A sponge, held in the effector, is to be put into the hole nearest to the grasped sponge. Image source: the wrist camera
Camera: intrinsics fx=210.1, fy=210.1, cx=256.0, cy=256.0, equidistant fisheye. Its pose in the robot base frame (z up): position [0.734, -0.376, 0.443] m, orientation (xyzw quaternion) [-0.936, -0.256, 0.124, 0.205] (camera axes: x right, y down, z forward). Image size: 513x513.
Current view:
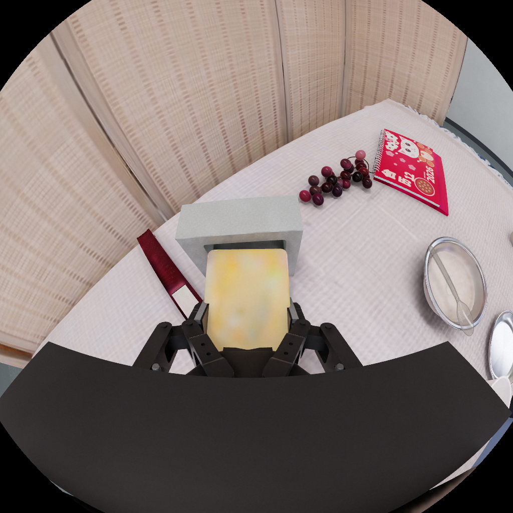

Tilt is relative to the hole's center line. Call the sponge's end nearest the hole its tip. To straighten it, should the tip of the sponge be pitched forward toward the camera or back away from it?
The tip should be pitched back away from the camera.

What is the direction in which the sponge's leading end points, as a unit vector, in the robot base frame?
[-0.53, 0.84, 0.07]

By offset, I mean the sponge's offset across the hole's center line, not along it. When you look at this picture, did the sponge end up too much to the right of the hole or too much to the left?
right

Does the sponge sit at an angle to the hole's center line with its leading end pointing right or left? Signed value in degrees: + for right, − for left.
1

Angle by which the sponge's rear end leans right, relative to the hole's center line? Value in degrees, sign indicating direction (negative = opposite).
-1

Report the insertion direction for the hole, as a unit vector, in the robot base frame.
[-0.56, 0.83, 0.00]

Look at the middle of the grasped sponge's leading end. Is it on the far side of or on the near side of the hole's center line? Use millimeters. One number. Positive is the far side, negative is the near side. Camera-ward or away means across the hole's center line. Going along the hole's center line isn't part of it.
1

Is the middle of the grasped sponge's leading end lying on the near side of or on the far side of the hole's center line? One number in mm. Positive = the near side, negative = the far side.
-1

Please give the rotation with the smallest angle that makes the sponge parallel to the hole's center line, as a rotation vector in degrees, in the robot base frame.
[-3, -2, 2]

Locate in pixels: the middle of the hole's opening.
[245, 251]

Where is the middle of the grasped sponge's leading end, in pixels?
[247, 254]

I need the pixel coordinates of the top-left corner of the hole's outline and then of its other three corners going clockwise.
[202, 245], [286, 239], [284, 257], [212, 261]

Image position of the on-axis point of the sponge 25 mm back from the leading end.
[247, 279]

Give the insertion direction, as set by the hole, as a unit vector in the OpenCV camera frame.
[-0.02, -0.89, 0.45]

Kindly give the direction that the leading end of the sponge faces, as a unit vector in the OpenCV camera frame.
[0.00, -0.92, 0.39]

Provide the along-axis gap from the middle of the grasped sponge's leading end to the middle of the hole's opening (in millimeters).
4

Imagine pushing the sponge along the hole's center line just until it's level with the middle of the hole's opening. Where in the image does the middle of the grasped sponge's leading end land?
[247, 251]
